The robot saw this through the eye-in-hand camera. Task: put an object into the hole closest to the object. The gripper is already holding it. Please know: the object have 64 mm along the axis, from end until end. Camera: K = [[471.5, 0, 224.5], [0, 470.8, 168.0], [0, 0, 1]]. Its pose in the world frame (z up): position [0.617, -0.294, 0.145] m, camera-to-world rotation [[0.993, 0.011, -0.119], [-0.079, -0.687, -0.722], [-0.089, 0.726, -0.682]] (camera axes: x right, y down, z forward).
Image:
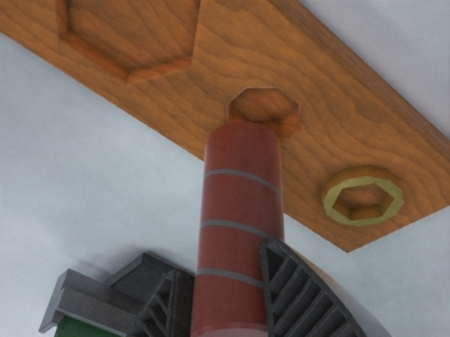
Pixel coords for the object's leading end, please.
(242, 145)
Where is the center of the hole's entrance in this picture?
(263, 118)
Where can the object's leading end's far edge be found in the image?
(241, 168)
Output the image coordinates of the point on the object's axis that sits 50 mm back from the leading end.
(240, 290)
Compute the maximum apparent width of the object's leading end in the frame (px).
74 px
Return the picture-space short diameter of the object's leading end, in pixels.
49 px
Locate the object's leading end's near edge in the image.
(244, 119)
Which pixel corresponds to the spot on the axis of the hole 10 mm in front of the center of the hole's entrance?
(262, 138)
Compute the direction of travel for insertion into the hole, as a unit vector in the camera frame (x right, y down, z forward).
[0.09, -0.73, 0.68]
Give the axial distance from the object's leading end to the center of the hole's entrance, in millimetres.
17 mm
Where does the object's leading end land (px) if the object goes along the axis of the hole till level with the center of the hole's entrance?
(245, 112)
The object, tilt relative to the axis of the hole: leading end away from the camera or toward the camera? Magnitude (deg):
Toward, 4 degrees
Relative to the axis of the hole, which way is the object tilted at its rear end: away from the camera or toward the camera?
Away
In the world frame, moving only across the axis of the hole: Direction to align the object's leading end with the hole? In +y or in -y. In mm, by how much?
-y, 3 mm
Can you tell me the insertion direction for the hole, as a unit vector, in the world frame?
[0.00, 0.00, -1.00]
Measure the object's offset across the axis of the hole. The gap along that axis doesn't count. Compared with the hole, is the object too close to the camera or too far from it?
Too close
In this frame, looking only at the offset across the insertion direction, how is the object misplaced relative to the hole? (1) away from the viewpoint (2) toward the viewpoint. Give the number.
2
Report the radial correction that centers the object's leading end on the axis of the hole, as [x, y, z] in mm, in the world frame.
[6.0, -3.0, 0.0]
